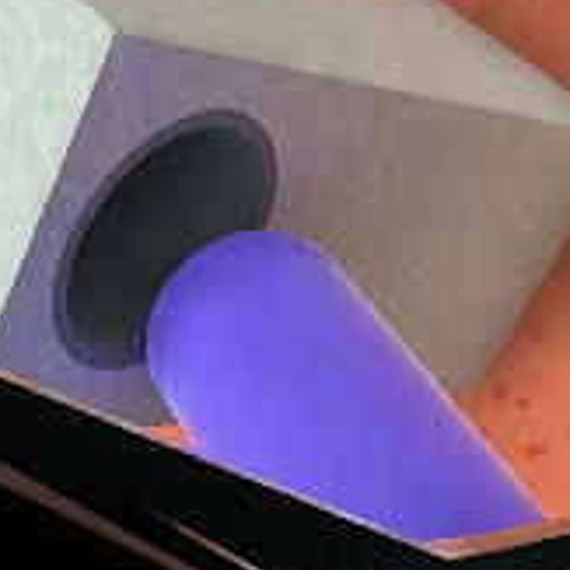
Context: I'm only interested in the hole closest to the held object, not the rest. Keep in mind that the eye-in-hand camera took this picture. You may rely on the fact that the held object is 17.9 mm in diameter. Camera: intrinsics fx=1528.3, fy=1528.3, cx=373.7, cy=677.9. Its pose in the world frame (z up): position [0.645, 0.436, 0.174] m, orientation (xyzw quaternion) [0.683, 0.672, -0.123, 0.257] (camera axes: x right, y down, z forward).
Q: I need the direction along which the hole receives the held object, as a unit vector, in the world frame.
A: [-0.63, -0.78, 0.00]
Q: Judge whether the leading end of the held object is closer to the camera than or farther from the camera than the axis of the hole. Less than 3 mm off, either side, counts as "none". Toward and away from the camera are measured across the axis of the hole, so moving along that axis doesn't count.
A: Farther
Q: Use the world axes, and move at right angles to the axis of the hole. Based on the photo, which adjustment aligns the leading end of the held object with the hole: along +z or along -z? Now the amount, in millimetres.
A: 9.6 mm +z
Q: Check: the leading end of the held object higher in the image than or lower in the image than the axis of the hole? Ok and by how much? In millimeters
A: 0.9 mm lower
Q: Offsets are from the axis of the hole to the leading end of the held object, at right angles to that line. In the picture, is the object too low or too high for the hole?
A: It's too low in the picture.
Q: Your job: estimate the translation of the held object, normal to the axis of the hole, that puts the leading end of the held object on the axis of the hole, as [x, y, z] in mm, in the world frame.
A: [-3.7, 3.0, 9.6]
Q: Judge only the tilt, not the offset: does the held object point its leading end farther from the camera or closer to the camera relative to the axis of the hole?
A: Farther
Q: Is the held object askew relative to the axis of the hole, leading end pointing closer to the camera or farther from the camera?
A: Farther
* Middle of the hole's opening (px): [169, 245]
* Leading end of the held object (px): [244, 323]
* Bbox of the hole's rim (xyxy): [67, 125, 264, 355]
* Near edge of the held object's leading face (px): [177, 258]
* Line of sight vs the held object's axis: 37°
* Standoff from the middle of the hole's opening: 3.3 mm
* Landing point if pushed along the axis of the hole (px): [217, 301]
